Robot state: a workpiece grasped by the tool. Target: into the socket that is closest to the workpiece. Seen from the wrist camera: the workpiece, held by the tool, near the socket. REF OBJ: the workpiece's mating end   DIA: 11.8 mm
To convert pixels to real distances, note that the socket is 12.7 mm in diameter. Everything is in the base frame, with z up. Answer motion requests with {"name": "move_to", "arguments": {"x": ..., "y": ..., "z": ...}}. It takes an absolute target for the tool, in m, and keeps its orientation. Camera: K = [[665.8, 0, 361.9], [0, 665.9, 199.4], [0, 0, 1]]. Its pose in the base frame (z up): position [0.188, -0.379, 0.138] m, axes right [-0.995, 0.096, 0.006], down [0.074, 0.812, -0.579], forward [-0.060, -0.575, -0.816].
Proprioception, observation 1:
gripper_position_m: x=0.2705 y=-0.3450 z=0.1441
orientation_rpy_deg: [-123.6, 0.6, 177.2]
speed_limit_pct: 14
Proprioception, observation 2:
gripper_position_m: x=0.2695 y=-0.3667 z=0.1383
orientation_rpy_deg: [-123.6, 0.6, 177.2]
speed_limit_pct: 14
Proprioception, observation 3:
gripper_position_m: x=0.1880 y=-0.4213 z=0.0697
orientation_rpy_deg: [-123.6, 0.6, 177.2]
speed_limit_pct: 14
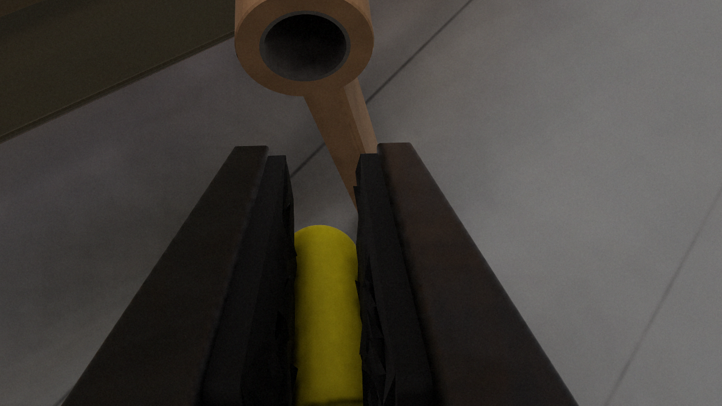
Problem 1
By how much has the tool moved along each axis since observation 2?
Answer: x=-0.0815 y=-0.0546 z=-0.0686
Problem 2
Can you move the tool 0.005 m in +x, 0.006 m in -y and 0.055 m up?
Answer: {"name": "move_to", "arguments": {"x": 0.1930, "y": -0.4273, "z": 0.1247}}
